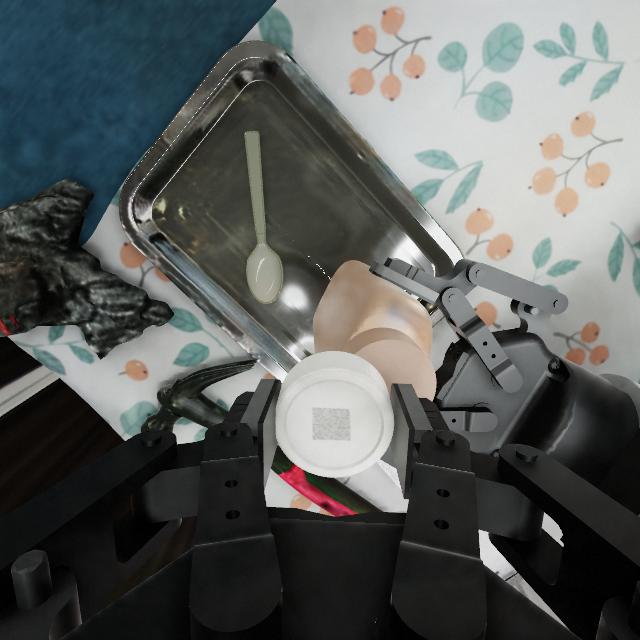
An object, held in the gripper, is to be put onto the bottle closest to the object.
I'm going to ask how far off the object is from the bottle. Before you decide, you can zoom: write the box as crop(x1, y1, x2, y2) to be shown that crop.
crop(110, 210, 500, 600)
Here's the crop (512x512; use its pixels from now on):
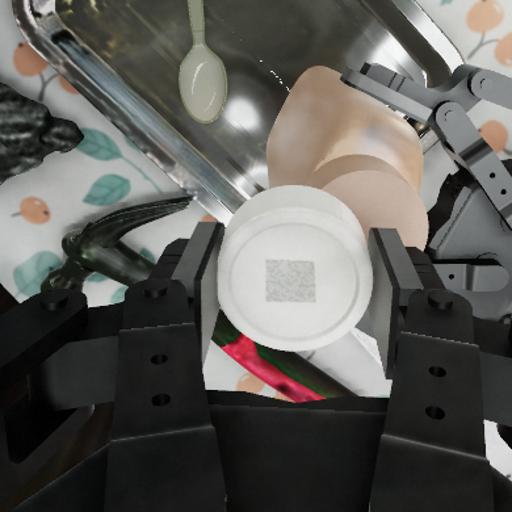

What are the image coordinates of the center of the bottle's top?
[365, 231]

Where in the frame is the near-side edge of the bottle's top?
[348, 172]

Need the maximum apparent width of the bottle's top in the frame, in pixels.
127 px

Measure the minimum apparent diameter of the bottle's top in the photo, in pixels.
118 px

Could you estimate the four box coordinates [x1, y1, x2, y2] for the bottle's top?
[303, 170, 428, 288]

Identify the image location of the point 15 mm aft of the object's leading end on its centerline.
[293, 278]

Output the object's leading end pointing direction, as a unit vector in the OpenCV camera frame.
[0.03, -0.25, 0.97]

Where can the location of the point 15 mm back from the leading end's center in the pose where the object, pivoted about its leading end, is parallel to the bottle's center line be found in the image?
[297, 277]

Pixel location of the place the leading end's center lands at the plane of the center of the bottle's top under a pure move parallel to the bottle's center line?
[293, 249]

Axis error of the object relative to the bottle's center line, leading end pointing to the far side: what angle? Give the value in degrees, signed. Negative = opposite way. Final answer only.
0.0

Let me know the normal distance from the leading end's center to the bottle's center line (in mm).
21.6 mm
